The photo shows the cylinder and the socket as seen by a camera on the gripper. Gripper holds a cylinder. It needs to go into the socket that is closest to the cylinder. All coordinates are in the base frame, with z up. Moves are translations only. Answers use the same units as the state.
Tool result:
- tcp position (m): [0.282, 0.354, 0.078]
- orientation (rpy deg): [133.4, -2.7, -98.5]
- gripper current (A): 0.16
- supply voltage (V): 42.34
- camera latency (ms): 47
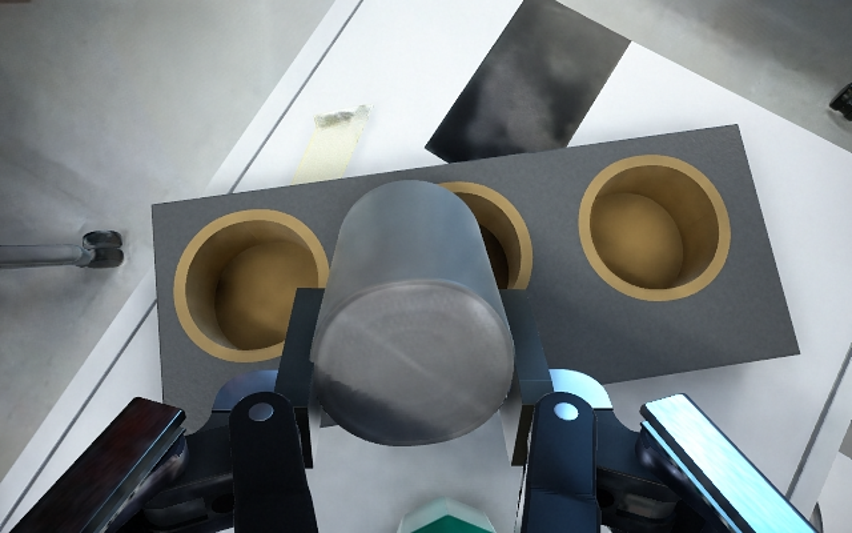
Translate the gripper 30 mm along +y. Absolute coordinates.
[0.282, 0.384, 0.078]
